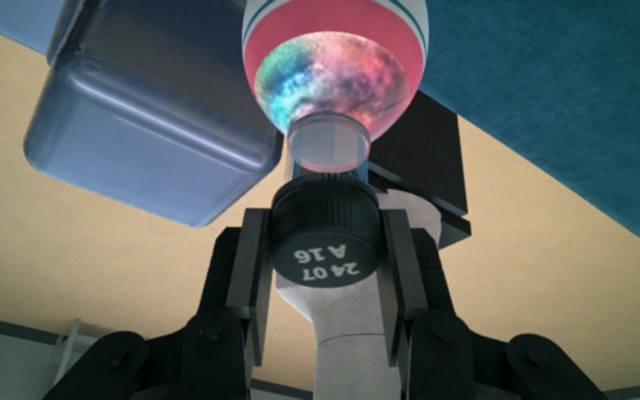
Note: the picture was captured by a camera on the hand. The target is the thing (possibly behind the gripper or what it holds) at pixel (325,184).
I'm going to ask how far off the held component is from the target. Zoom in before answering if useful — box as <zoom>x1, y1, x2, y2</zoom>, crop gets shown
<zoom>210, 70, 440, 300</zoom>
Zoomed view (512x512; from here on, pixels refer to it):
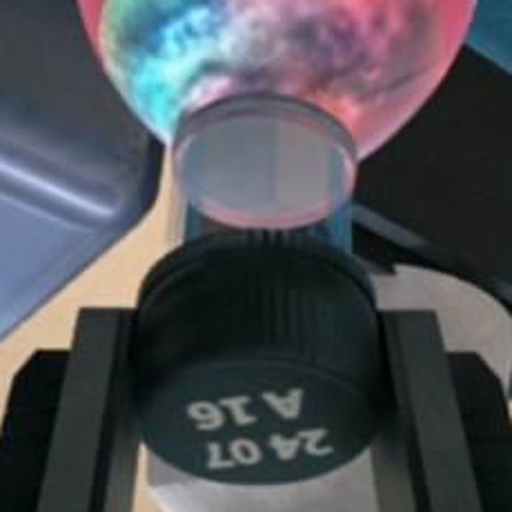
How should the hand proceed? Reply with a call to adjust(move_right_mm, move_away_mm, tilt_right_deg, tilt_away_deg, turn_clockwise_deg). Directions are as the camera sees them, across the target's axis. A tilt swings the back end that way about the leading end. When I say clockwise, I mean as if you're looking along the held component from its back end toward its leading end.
adjust(-0.2, 3.3, -3, 6, 0)
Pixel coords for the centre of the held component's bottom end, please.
(256, 306)
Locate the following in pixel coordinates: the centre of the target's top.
(258, 254)
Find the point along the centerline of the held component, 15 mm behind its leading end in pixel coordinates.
(257, 404)
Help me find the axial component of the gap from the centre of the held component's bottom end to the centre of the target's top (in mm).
10.5 mm
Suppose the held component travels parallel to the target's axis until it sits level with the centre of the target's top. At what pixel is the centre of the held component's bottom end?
(260, 240)
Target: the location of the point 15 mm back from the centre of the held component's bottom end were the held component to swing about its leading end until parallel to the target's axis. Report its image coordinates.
(249, 410)
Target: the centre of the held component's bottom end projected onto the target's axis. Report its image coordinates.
(253, 320)
